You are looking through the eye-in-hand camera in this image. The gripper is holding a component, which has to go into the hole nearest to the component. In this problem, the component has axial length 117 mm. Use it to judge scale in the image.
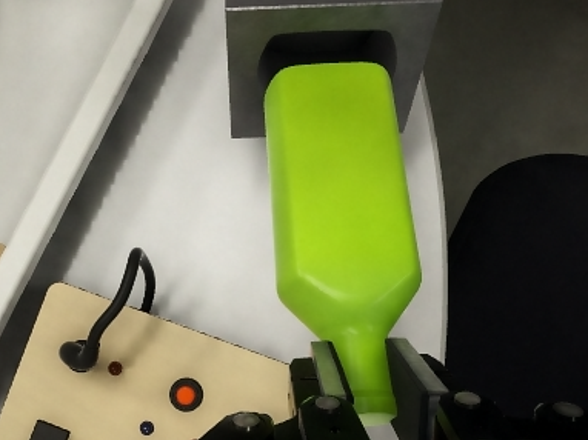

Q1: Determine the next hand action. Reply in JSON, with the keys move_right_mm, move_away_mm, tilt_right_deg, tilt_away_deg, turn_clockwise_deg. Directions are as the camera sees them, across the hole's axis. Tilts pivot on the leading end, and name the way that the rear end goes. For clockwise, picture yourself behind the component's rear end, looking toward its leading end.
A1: {"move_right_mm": 0.9, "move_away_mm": -5.4, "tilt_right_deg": 1, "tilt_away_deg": -8, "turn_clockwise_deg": 0}
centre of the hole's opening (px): (325, 73)
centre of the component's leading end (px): (326, 93)
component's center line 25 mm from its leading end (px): (332, 150)
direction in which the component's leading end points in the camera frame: [-0.02, -0.92, 0.38]
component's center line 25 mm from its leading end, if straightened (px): (332, 143)
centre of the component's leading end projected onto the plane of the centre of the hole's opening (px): (325, 86)
